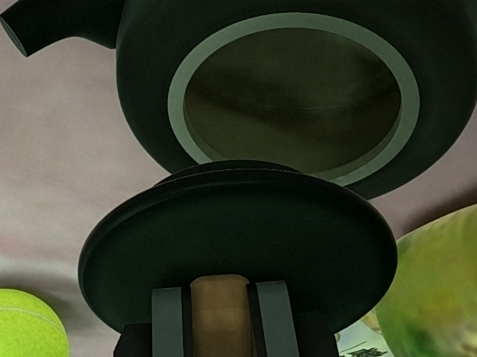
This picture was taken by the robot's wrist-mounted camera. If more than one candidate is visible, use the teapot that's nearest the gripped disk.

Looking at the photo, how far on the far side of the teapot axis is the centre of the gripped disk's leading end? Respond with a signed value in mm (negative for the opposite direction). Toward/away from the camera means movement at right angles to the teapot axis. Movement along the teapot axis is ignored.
-4.5
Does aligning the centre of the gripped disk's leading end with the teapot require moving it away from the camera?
Yes
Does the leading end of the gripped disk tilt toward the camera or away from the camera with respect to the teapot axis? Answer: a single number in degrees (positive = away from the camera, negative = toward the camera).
1
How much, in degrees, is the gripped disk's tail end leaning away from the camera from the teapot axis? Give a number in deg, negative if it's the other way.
-1
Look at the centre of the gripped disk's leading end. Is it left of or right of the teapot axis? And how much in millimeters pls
Left, 10.6 mm
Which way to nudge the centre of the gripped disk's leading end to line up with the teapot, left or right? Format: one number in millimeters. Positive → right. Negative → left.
10.6
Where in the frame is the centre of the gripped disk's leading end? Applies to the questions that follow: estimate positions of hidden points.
(231,230)
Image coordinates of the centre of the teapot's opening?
(289,116)
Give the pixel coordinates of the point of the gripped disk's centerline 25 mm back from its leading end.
(240,339)
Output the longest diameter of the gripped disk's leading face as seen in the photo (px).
209 px
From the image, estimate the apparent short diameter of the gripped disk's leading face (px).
128 px
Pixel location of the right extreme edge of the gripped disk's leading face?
(336,225)
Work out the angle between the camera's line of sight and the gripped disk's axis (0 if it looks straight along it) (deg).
53 degrees
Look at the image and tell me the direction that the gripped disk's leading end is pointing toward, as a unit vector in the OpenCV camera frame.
[-0.01, -0.80, 0.60]
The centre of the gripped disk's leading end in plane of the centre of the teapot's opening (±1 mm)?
No
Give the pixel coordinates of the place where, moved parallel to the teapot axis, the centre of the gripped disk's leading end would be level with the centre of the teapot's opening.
(244,99)
